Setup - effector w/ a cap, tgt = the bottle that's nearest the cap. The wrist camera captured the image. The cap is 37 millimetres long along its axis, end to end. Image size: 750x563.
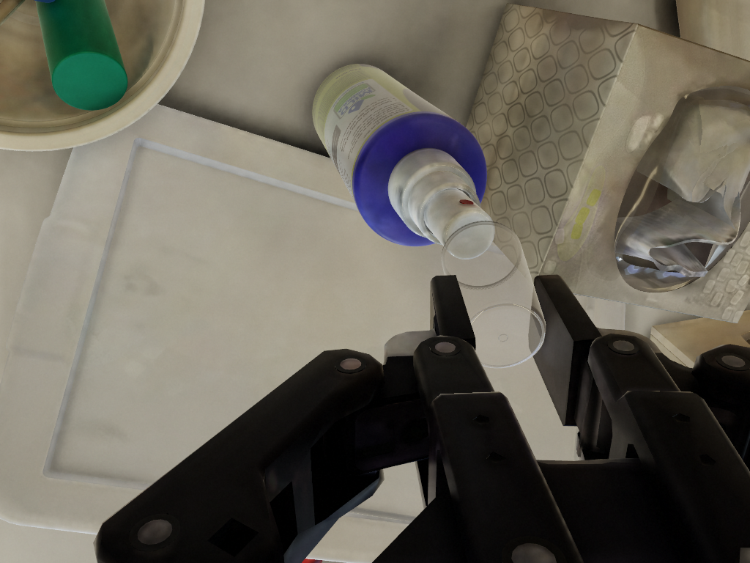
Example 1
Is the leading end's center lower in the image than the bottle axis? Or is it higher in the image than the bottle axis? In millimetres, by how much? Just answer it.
3.0 mm lower

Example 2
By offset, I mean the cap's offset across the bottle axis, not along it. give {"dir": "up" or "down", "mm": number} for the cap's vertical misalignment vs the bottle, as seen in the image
{"dir": "down", "mm": 3.0}

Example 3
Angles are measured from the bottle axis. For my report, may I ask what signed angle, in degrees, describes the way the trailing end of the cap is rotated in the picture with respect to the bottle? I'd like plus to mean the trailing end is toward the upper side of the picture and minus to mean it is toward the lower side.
-9.1°

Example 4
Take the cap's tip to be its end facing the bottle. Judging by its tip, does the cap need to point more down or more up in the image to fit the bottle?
down

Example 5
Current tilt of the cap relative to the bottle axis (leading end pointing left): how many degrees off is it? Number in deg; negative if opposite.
-10.9

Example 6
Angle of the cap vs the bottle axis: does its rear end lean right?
No

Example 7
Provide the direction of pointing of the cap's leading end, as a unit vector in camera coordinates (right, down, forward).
[-0.01, -0.57, 0.82]

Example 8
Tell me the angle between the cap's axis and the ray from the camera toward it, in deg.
33.7

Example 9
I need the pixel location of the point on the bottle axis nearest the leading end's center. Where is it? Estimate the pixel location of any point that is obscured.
[479, 246]

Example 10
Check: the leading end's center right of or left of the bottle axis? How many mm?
0.7 mm right

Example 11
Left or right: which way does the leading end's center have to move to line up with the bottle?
Left

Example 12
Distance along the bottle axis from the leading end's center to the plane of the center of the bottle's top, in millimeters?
8.2 mm

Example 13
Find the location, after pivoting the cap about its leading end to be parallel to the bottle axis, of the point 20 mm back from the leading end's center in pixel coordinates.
[507, 285]

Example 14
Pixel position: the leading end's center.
[481, 255]

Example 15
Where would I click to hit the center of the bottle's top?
[470, 235]
